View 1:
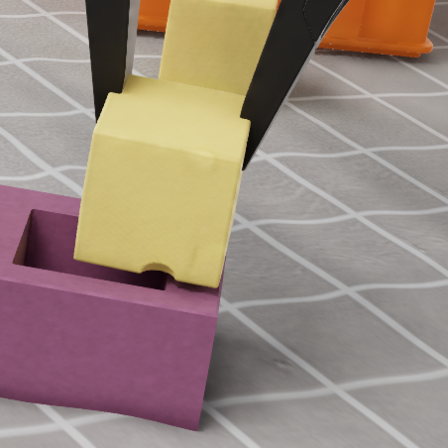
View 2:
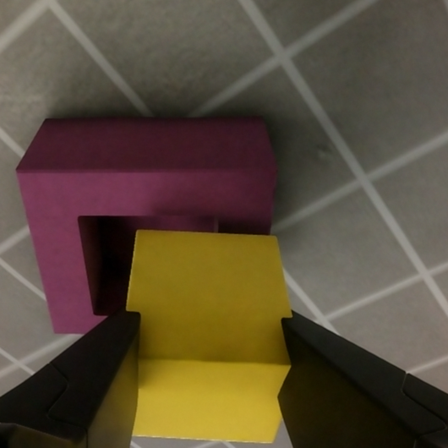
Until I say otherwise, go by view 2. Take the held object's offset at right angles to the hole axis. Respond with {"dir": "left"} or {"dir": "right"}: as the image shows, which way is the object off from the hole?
{"dir": "right"}
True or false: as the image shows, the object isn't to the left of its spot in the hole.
True
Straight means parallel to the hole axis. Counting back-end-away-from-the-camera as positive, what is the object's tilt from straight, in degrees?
6 degrees
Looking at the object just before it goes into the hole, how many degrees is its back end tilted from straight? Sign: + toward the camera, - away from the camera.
-6°
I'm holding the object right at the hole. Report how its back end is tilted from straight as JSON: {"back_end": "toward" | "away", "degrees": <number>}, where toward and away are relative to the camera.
{"back_end": "away", "degrees": 6}
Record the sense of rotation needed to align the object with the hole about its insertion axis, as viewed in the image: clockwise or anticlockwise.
anticlockwise
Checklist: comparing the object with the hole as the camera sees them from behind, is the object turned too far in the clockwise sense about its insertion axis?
Yes
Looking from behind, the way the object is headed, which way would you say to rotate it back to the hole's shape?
Counterclockwise.
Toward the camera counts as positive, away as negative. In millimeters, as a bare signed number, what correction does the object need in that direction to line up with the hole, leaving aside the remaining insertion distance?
-1.2
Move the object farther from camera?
Yes
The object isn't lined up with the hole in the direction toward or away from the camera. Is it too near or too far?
Too near
